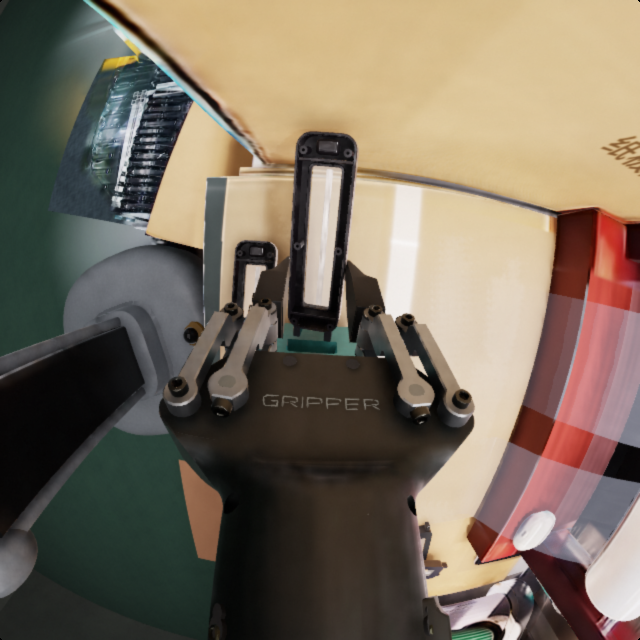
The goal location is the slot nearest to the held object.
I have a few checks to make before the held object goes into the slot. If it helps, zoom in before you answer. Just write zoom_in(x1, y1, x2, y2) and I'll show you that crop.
zoom_in(140, 140, 430, 430)
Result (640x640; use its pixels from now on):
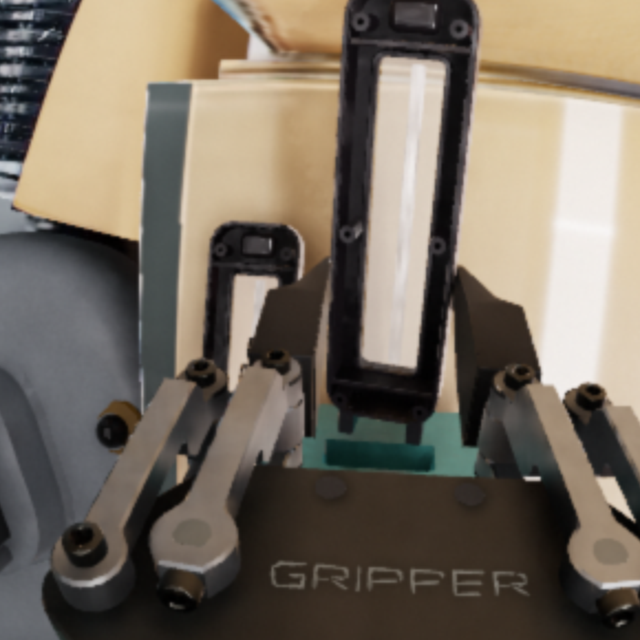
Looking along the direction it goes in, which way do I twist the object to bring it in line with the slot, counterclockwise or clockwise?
Twist it 10.6° counterclockwise.
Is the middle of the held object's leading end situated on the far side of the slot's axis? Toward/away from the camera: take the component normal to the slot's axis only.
yes
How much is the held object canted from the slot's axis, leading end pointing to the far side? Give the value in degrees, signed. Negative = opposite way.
-0.2
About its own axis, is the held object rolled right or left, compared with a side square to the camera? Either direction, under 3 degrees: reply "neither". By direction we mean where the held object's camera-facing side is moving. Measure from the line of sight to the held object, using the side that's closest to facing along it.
left
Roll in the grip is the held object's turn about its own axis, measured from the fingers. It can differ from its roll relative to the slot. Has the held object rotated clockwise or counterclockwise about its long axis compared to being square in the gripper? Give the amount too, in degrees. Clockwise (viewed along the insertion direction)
11.7 degrees clockwise
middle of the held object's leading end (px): (381, 432)
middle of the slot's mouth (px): (379, 455)
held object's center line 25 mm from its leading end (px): (386, 356)
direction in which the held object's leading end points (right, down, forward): [-0.08, 0.86, 0.50]
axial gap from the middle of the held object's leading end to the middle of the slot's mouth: 5 mm
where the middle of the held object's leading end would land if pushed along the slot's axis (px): (380, 445)
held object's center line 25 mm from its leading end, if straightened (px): (386, 356)
